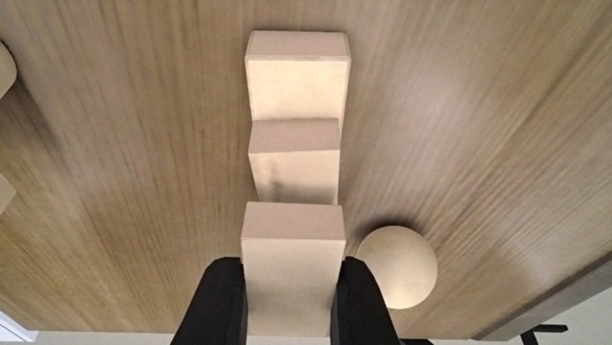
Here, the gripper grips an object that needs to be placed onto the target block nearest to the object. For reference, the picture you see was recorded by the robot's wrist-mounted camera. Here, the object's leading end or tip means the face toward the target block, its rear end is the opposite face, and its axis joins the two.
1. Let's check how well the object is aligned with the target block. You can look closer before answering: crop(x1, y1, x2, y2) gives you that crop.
crop(160, 70, 430, 340)
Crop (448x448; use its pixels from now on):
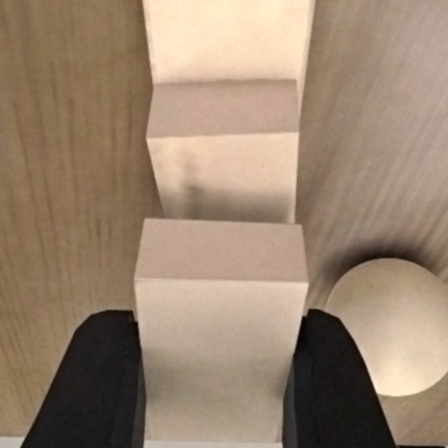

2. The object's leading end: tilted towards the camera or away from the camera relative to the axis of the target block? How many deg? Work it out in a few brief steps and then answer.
If it were straight, the object would be seen about 64° from end-on
It's seen about 55° from end-on
Its rear end leans 64 - 55 = 9° towards the camera, so its leading end points away from the camera
Answer: 9 deg away

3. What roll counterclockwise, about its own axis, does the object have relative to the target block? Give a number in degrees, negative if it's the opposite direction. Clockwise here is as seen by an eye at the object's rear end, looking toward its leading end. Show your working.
Across its leading end, its midline runs from (151, 315) to (285, 318)
Matched to the target block, that would run from (151, 318) to (285, 314)
So it's rolled about 6° clockwise
Answer: -6

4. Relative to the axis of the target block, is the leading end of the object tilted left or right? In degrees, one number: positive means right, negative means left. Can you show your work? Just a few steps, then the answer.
Leading end at (218, 316)
10 mm back along its center line: (217, 357)
If it were straight, that would be at (218, 360)
The difference has a component of 0.4 px left
At about 4.79 px/mm, that's 0.4 / 4.79 = 0.1 mm
Its rear end leans asin(0.1 / 10) = 1° that way, so its leading end points right
Answer: 1

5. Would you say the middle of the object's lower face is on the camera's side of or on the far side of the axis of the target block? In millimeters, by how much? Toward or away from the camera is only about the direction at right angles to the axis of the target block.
13.3 mm to the far side

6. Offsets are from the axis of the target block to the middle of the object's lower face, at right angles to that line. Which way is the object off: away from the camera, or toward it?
away

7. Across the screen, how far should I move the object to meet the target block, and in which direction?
2.6 mm to the right

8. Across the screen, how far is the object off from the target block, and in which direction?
2.6 mm to the left
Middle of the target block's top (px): (230, 229)
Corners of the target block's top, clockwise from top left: (142, 136), (300, 130), (291, 294), (181, 298)
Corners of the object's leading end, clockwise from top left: (144, 217), (302, 221), (272, 388), (156, 386)
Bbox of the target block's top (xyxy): [142, 130, 300, 298]
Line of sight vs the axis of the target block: 56 deg
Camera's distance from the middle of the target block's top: 13.2 cm
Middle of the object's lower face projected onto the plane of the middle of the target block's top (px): (218, 262)
